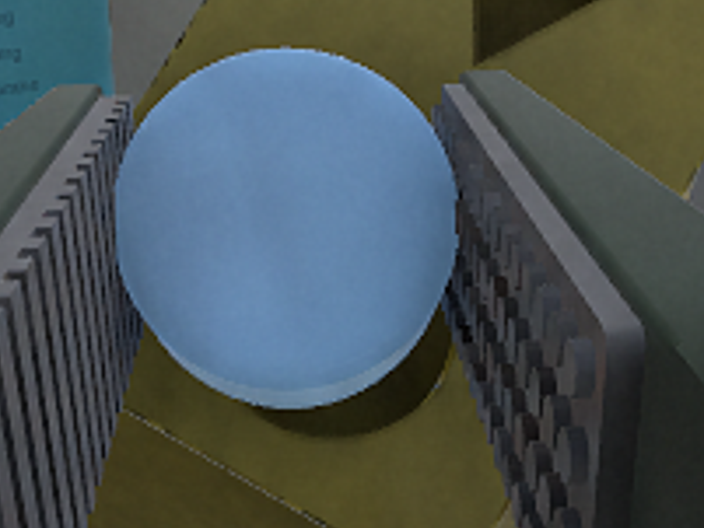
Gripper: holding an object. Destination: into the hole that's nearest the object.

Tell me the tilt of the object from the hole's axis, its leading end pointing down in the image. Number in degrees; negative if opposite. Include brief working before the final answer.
Leading end at (290, 257)
10 mm back along its center line: (288, 236)
If it were straight, that would be at (289, 234)
The difference has a component of 2.3 px down in the image
At about 10.31 px/mm, that's 2.3 / 10.31 = 0.2 mm
Its back end leans asin(0.2 / 10) = 1° that way, so its leading end points up in the image
Answer: -1

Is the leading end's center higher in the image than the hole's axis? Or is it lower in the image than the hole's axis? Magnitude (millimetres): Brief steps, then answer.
Leading end at (290, 257), hole at (331, 305)
Gap along the axis ≈ 19.6 mm
Pushed straight in, it lands at (291, 294)
Its miss has a component of 10.6 px up in the image
Scale that way ≈ 8.2 px/mm
Offset = 10.6 / 8.2 = 1.3 mm
Answer: 1.3 mm higher
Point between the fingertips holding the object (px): (287, 199)
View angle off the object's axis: 12°
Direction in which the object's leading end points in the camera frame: [-0.03, 0.07, 1.00]
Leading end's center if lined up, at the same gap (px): (336, 270)
